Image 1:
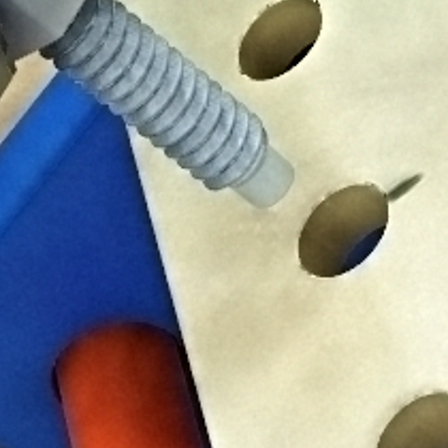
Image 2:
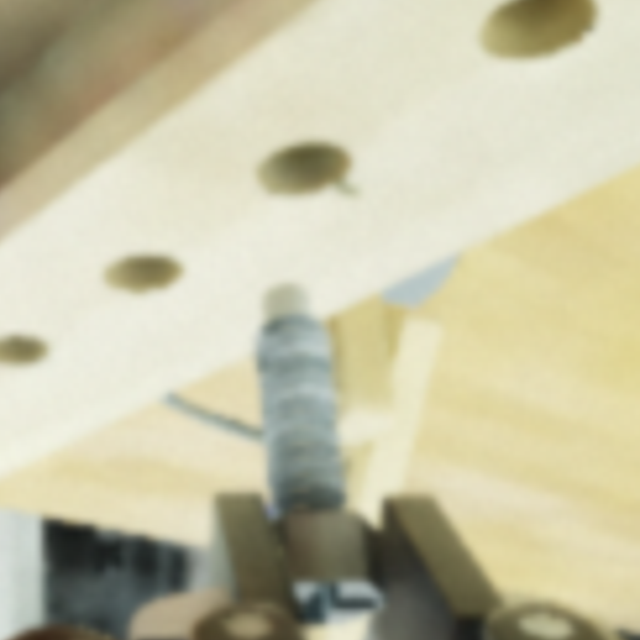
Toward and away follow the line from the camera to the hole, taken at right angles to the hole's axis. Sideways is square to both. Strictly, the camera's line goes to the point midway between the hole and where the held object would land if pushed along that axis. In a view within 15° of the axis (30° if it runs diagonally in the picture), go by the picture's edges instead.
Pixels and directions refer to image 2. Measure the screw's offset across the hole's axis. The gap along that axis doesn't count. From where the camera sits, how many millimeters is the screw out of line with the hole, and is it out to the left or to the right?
4.7 mm, to the left
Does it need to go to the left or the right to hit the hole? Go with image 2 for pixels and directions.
right
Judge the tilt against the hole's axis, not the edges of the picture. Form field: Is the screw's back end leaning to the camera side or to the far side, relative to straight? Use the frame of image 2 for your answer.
The back end leans 9° to the camera side.
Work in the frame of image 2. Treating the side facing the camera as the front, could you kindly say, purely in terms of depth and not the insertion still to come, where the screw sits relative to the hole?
Behind it
